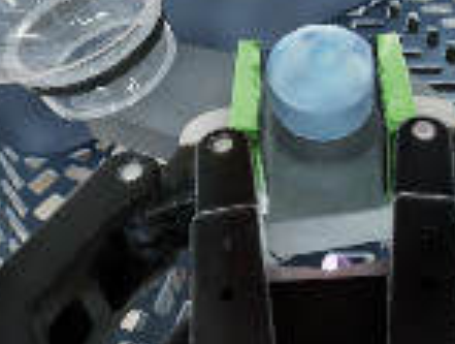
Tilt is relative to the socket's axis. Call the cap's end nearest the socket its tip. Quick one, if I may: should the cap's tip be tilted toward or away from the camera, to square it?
Toward
